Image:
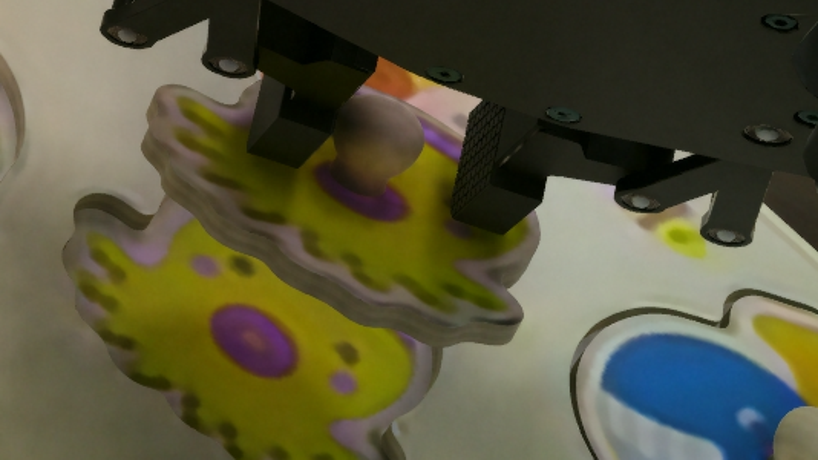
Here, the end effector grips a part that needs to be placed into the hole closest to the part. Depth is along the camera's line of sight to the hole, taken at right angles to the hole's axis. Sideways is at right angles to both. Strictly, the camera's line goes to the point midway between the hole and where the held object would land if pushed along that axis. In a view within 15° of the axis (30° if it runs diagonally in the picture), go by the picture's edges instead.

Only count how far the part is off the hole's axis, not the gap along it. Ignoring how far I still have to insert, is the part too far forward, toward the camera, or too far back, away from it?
It's too far forward.
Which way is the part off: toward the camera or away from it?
Toward the camera, 3.3 mm.
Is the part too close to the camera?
Yes.
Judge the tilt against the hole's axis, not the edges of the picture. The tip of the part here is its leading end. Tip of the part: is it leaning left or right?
Right.
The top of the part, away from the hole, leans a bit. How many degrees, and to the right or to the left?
7° to the left
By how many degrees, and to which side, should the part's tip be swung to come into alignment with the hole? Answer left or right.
7 degrees, left
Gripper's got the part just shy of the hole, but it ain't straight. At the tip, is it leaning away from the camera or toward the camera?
Toward
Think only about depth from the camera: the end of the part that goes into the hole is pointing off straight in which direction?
Toward the camera
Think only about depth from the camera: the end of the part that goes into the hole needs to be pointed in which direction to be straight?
Away from the camera
